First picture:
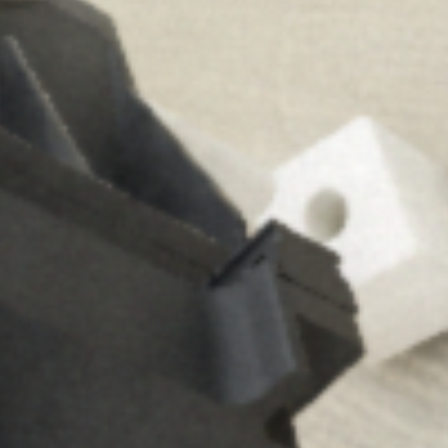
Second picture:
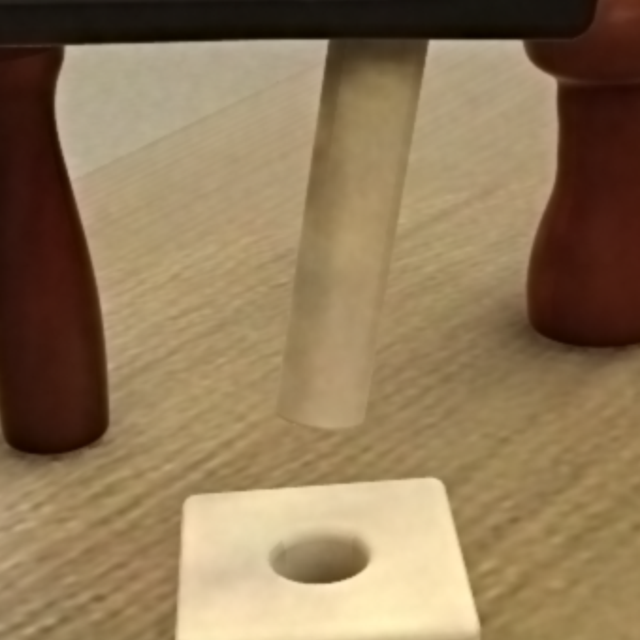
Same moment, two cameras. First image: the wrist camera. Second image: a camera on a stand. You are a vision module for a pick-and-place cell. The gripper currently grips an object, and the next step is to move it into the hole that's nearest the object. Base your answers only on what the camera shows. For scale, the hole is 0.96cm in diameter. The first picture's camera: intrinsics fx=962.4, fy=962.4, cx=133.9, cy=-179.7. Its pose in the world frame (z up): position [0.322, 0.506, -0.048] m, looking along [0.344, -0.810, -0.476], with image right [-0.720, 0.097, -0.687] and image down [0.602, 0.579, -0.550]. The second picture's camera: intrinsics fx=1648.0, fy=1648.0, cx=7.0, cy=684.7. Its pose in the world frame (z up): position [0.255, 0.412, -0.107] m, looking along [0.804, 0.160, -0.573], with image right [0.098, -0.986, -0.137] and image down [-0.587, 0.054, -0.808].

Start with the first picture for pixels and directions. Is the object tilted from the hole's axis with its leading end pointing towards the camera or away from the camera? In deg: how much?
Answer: 14 degrees towards
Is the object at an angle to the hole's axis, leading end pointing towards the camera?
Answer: Yes
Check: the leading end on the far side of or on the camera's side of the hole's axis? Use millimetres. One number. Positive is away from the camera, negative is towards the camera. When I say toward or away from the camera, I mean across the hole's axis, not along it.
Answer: 3.0
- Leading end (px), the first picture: [261, 195]
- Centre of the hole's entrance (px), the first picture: [323, 214]
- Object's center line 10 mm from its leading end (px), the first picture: [218, 170]
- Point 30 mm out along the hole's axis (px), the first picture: [219, 151]
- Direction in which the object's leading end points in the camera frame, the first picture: [0.80, 0.54, 0.26]
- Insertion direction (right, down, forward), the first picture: [0.69, 0.55, 0.48]
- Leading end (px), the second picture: [318, 417]
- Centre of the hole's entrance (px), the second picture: [319, 553]
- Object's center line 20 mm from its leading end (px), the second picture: [350, 214]
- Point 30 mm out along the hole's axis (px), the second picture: [310, 277]
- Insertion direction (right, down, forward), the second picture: [0.14, 0.81, 0.57]
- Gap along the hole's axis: 13.5 mm
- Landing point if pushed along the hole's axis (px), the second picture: [322, 532]
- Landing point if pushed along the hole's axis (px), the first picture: [305, 221]
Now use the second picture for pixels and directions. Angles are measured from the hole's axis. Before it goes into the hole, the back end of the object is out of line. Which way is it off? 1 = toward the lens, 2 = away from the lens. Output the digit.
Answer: 2
